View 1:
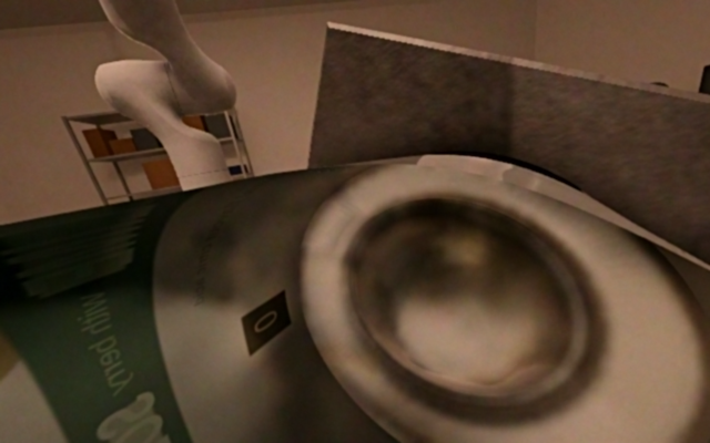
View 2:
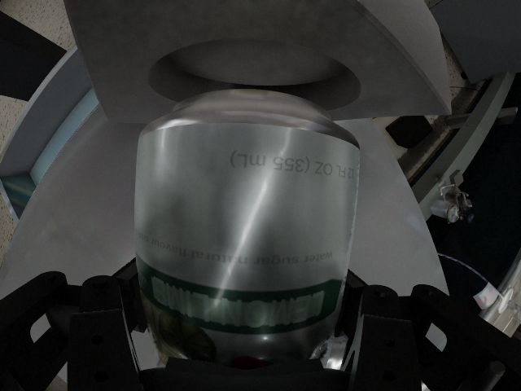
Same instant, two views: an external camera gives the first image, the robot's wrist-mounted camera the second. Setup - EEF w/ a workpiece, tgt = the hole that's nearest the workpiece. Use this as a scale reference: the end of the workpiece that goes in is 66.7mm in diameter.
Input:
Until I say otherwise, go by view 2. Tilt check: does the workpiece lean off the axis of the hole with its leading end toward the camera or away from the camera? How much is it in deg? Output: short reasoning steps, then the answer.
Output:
If it were straight, the workpiece would be seen about 78° from end-on
It's seen about 73° from end-on
Its tail end leans 78 - 73 = 5° toward the camera, so its leading end points away from the camera
Final answer: Away, 5 degrees
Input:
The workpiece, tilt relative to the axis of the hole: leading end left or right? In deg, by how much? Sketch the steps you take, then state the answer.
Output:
Leading end at (251, 116)
50 mm back along its center line: (242, 271)
If it were straight, that would be at (243, 266)
The difference has a component of 0.7 px left
At about 2.97 px/mm, that's 0.7 / 2.97 = 0.2 mm
Its tail end leans asin(0.2 / 50) = 0° that way
Final answer: 0 degrees
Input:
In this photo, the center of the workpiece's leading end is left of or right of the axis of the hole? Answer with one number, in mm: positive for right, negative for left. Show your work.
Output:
Leading end at (251, 116), hole at (253, 91)
Gap along the axis ≈ 9.0 mm
Pushed straight in, it lands at (253, 90)
Its miss has a component of 0.4 px left
Scale that way ≈ 3.09 px/mm
Offset = 0.4 / 3.09 = 0.1 mm
Final answer: -0.1
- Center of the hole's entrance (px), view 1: (446, 285)
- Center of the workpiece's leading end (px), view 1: (437, 304)
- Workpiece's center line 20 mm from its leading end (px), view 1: (407, 371)
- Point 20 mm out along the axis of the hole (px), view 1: (426, 342)
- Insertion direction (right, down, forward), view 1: [0.51, -0.32, 0.79]
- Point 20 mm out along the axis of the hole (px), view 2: (249, 151)
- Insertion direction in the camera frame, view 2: [0.06, -0.99, -0.13]
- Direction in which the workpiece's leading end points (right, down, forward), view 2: [0.06, -1.00, -0.05]
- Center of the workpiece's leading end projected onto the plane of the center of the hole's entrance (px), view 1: (445, 283)
